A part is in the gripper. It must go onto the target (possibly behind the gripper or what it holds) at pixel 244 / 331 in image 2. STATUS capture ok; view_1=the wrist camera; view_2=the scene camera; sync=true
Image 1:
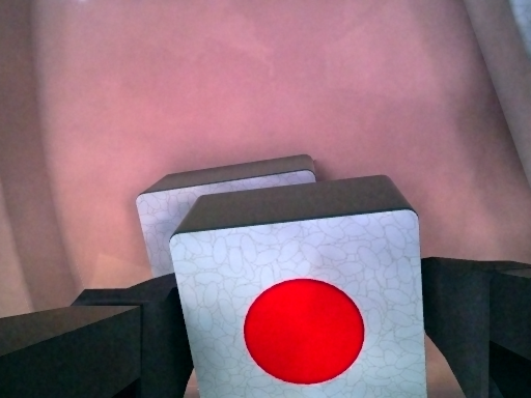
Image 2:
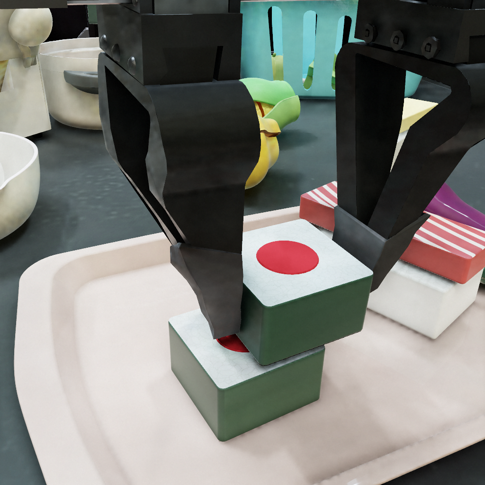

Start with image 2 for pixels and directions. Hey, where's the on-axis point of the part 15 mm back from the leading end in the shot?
(285, 273)
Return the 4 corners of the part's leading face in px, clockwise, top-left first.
(204, 296), (298, 269), (365, 331), (261, 369)
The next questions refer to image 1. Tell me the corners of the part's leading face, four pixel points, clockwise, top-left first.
(194, 194), (391, 172), (402, 348), (225, 362)
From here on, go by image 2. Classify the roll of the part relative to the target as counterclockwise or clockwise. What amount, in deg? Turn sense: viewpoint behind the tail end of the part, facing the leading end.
2° clockwise
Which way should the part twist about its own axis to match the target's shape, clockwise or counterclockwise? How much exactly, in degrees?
2° counterclockwise
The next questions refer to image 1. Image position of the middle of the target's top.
(238, 269)
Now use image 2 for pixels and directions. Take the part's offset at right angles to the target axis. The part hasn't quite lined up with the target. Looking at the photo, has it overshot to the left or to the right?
It has overshot to the right.
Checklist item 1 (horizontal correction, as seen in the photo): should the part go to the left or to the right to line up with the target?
Left
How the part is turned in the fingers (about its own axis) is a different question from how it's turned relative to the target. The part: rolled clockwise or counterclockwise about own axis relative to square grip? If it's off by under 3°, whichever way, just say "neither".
neither
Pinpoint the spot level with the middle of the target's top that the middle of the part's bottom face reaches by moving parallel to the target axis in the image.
(281, 321)
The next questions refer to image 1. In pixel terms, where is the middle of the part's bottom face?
(302, 273)
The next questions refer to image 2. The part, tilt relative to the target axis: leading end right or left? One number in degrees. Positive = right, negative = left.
-1
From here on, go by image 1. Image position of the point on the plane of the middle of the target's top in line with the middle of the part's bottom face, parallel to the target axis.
(301, 267)
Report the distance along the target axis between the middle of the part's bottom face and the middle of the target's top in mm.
3.4 mm
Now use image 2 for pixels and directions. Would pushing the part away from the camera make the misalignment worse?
Yes
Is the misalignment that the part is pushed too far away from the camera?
Yes
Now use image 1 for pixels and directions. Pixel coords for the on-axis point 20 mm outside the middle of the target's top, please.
(223, 315)
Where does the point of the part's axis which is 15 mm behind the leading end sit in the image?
(303, 313)
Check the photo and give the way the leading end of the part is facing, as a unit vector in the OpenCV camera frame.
[0.06, -0.29, 0.96]
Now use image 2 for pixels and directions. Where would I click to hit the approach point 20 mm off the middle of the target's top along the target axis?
(245, 277)
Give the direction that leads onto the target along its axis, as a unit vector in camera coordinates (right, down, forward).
[-0.02, 0.88, 0.47]
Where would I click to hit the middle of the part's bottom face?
(282, 313)
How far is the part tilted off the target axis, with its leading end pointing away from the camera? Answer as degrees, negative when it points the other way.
2
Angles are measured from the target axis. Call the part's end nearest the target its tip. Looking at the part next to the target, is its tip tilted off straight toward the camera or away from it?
Its tip is tilted off away from the camera.
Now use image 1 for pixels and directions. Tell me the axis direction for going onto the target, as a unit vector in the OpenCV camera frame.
[0.06, -0.24, 0.97]
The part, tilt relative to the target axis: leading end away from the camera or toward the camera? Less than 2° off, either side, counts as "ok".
Toward
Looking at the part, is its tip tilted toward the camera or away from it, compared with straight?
toward
